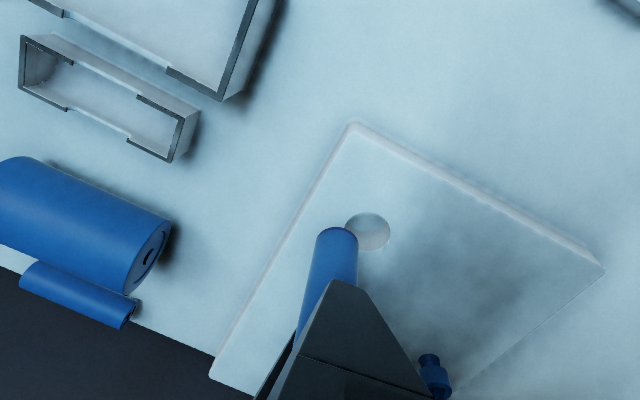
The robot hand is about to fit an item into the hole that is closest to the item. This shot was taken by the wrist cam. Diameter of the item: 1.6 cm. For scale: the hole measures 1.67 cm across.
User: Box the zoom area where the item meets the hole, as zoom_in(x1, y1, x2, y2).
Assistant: zoom_in(260, 180, 420, 340)
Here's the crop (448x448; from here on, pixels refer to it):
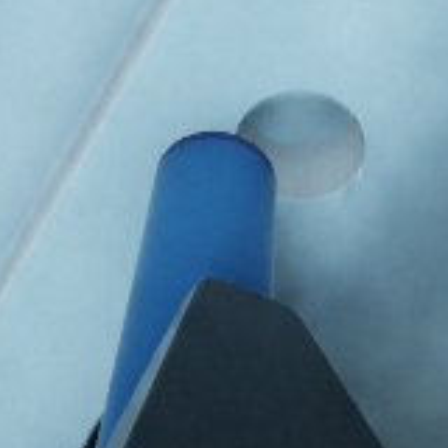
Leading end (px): (215, 180)
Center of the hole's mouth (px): (299, 148)
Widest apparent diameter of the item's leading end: 121 px
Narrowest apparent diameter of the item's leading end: 98 px
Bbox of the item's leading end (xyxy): [155, 129, 276, 228]
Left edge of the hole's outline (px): (234, 144)
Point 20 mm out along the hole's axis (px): (301, 246)
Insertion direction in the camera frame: [0.11, -0.46, 0.88]
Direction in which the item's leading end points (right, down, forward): [0.11, -0.47, 0.87]
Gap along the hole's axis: 1.2 mm
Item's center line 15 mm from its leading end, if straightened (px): (207, 252)
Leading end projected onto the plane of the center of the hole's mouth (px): (216, 175)
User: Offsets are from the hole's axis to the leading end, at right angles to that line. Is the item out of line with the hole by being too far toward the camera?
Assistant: No
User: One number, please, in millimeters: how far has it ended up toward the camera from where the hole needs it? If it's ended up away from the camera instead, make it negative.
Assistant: -5.0 mm
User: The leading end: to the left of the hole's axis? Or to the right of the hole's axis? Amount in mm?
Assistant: Left, 10.7 mm
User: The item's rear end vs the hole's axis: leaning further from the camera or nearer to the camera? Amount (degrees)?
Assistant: 0 deg
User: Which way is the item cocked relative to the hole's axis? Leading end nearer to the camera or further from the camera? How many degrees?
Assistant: 0 deg
